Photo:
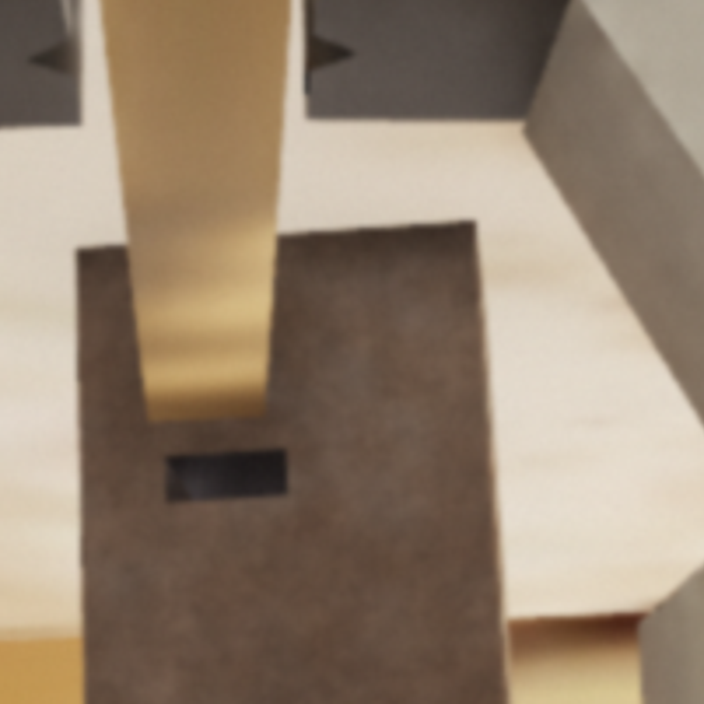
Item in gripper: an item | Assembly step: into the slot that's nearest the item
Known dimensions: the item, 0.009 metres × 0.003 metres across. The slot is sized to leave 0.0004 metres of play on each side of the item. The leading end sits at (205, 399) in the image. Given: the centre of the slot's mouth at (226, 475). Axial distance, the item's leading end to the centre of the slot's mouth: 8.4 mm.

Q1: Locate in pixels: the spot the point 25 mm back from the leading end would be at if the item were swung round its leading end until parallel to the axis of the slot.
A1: (164, 323)
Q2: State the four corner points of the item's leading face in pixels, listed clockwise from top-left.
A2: (146, 383), (262, 378), (264, 416), (147, 421)
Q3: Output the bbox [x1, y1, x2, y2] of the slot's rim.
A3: [164, 448, 287, 503]
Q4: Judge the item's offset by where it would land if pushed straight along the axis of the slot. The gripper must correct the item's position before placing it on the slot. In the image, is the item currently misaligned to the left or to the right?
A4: To the left
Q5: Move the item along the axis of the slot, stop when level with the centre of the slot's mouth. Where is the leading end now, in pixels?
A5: (217, 422)
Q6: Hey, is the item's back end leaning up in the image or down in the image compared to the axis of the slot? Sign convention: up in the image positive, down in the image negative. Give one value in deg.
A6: -1
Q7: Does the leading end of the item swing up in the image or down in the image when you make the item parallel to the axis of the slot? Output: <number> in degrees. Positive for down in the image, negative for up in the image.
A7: +1
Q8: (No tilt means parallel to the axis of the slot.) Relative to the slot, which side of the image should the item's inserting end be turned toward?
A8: Right
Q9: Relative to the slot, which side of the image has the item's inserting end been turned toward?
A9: Left
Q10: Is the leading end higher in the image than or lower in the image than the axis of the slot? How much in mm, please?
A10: 4.3 mm higher
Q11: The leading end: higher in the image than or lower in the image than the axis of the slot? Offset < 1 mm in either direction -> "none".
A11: Higher
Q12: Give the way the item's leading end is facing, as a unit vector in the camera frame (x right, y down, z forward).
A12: [-0.06, 0.33, 0.94]
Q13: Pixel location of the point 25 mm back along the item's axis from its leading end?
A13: (203, 327)
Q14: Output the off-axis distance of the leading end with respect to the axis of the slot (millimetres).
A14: 4.4
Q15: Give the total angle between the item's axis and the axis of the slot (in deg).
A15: 6
